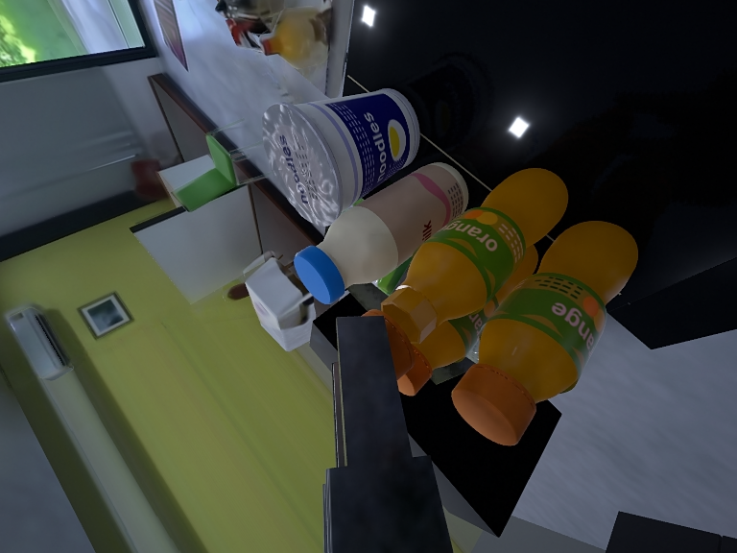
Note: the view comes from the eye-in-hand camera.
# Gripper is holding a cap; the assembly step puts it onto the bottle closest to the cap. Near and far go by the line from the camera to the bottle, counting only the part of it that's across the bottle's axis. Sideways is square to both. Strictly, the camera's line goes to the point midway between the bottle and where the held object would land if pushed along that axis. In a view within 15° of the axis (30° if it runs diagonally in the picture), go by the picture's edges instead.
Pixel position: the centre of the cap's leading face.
(389, 339)

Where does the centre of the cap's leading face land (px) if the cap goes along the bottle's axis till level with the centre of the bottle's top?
(403, 325)

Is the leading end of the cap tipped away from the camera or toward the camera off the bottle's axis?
away

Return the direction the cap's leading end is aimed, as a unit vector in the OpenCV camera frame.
[0.74, -0.43, 0.51]

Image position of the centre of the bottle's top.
(399, 323)

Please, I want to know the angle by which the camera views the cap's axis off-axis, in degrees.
63 deg

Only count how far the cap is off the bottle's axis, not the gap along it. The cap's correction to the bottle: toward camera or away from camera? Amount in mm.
Away from camera, 1.8 mm.

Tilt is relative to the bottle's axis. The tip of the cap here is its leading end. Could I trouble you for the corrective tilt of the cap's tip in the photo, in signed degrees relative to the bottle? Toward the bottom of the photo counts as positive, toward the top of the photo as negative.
-5°

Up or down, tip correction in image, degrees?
Up 5°

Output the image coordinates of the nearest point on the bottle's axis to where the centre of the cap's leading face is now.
(385, 337)
